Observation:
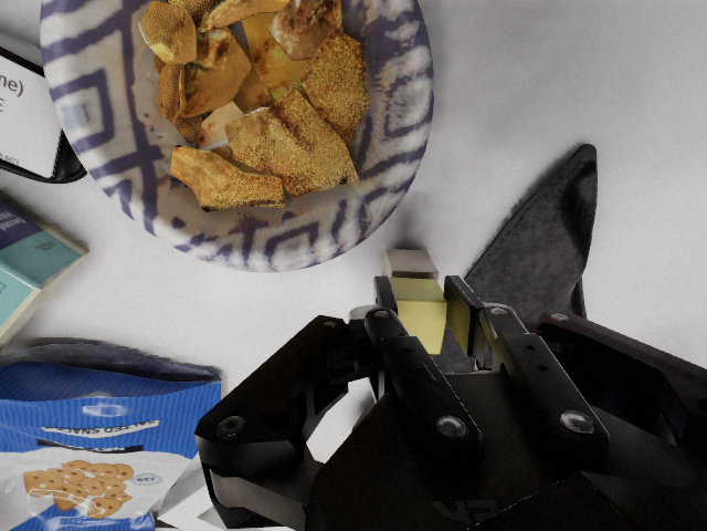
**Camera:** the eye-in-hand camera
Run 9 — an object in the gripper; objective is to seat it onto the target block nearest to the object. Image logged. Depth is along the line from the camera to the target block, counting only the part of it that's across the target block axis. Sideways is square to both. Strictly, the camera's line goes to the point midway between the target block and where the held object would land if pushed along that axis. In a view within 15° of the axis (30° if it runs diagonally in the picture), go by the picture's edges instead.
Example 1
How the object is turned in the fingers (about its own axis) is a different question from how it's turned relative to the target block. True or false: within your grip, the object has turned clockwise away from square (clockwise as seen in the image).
True

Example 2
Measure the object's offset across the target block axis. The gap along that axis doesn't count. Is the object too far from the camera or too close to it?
Too far from the camera, by 3.1 mm.

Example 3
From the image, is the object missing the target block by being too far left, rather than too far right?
Yes

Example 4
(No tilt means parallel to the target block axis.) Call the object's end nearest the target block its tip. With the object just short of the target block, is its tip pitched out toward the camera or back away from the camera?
Back away from the camera

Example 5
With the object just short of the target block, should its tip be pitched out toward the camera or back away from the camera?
Out toward the camera

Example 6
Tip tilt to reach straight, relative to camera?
8° toward the camera.
